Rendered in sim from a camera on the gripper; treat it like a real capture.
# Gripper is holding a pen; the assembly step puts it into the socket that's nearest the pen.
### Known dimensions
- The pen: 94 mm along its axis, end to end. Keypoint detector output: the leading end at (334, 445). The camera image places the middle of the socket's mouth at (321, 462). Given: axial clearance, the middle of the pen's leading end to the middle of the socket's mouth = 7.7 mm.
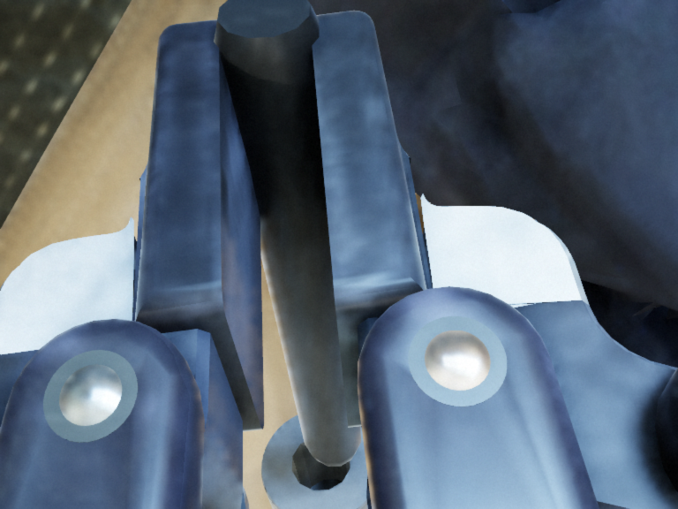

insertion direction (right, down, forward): [0.08, 0.65, 0.76]
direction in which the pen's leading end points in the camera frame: [0.07, 0.64, 0.76]
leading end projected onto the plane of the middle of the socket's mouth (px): (337, 462)

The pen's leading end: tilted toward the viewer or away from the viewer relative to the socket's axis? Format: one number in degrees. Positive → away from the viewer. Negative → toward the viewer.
1

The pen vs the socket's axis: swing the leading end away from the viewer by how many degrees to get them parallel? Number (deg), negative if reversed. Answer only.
-1

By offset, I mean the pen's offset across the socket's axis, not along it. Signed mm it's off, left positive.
-3 mm

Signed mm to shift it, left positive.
3 mm

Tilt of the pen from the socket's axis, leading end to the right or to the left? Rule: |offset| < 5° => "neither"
neither

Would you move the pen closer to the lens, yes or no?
No

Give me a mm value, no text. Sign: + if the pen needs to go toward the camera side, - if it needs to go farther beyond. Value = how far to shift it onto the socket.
-1
